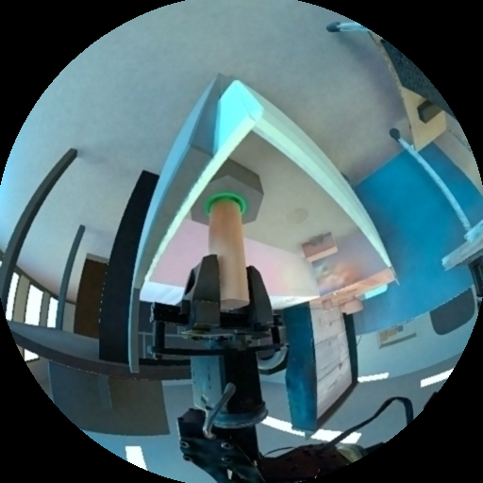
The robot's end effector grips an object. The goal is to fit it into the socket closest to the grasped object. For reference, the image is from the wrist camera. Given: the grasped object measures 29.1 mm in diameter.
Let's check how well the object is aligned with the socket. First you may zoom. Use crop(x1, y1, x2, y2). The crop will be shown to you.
crop(180, 180, 340, 340)
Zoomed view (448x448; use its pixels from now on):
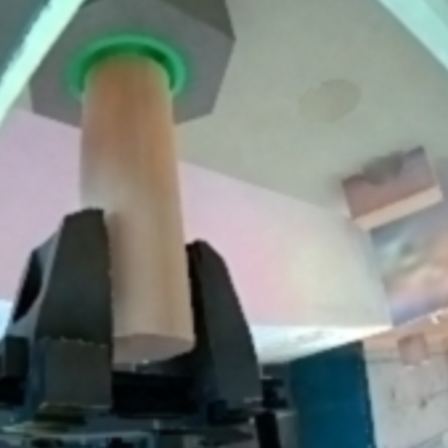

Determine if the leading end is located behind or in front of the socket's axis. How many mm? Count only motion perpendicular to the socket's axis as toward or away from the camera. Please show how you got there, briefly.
Leading end at [126, 85], socket at [126, 78]
Gap along the axis ≈ 3.4 mm
Pushed straight in, it lands at [126, 78]
Its miss has a component of 0.7 px toward the viewer
Scale that way ≈ 1.92 px/mm
Offset = 0.7 / 1.92 = 0.4 mm
Answer: In front, 0.4 mm

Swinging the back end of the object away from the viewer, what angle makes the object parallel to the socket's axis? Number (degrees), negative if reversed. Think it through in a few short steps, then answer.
If it were straight, the object would be seen about 49° from end-on
It's seen about 45° from end-on
Its back end leans 49 - 45 = 4° toward the viewer, so its leading end points away from the viewer
Answer: 4

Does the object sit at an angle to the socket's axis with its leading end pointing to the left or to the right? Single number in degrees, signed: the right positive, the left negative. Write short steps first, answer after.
Leading end at [126, 85]
50 mm back along its center line: [129, 212]
If it were straight, that would be at [133, 218]
The difference has a component of 3.7 px to the left
At about 3.54 px/mm, that's 3.7 / 3.54 = 1.0 mm
Its back end leans asin(1.0 / 50) = 1° that way, so its leading end points to the right
Answer: 1
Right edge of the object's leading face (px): [169, 84]
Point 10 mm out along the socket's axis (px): [127, 100]
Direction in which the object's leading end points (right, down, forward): [-0.07, -0.82, 0.57]
